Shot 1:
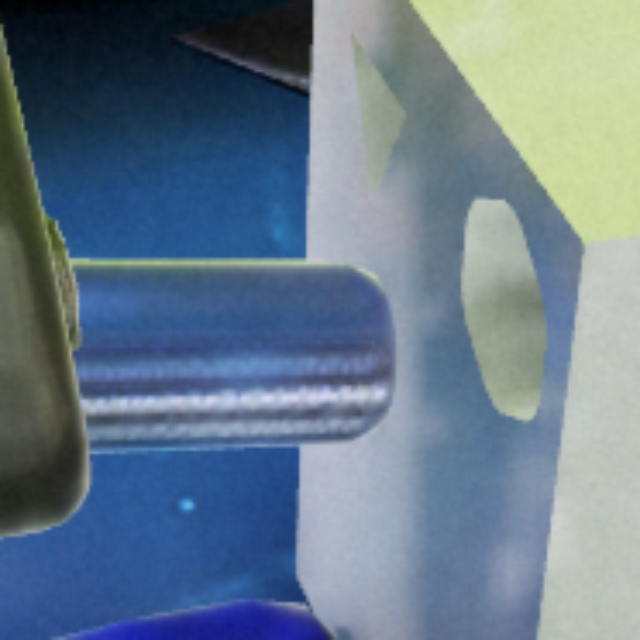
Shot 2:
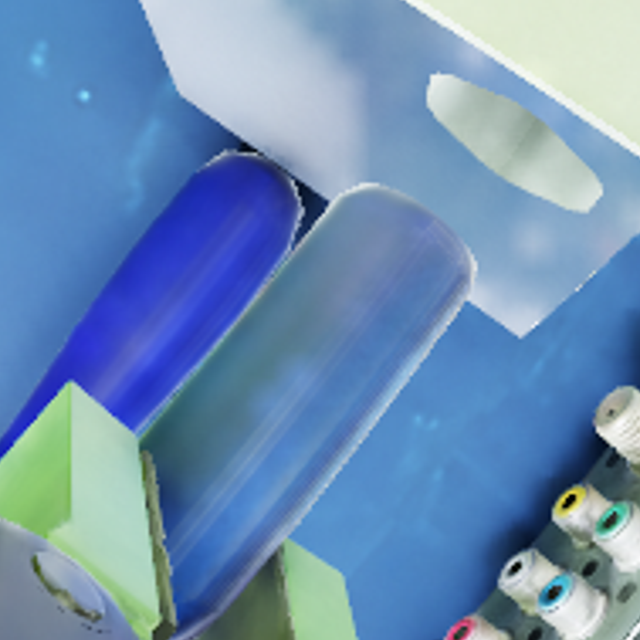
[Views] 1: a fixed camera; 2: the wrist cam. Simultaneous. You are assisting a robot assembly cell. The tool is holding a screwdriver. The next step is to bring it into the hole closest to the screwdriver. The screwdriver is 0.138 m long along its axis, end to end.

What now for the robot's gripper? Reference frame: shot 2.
Tilt the screwdriver's rear end 8° farther from the camera, pivoting on its leading end. Shift the screwdriver 2.5 mm right and 4.7 mm closer to the camera. Then push it straight in.
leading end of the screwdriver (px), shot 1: x=376, y=351
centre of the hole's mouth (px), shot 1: x=502, y=309
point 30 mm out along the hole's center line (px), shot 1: x=146, y=357
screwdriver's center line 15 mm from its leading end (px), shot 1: x=202, y=354
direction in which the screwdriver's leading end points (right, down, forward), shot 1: [0.87, -0.07, 0.48]
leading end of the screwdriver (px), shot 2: x=420, y=225
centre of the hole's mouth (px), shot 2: x=511, y=145
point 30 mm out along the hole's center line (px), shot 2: x=312, y=416
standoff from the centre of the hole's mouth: 9.9 mm
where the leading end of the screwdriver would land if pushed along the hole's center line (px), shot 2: x=480, y=142
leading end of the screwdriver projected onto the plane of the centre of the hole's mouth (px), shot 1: x=486, y=336
